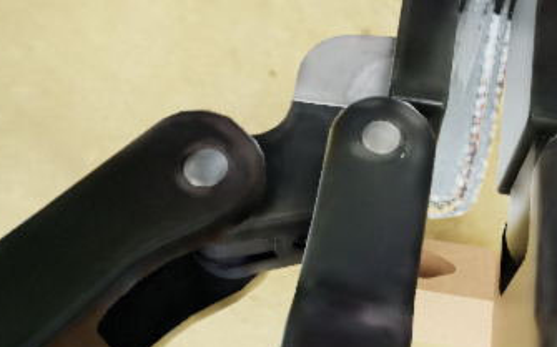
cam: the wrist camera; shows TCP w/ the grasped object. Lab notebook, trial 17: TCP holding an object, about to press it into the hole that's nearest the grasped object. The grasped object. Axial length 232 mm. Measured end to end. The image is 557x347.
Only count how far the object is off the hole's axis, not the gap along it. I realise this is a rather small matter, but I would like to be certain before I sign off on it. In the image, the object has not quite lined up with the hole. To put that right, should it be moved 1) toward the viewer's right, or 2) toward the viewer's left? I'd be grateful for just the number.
1
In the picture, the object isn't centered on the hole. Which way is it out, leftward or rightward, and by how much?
Leftward, 1 mm
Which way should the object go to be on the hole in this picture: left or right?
right
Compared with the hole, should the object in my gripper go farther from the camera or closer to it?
It should go farther from the camera.
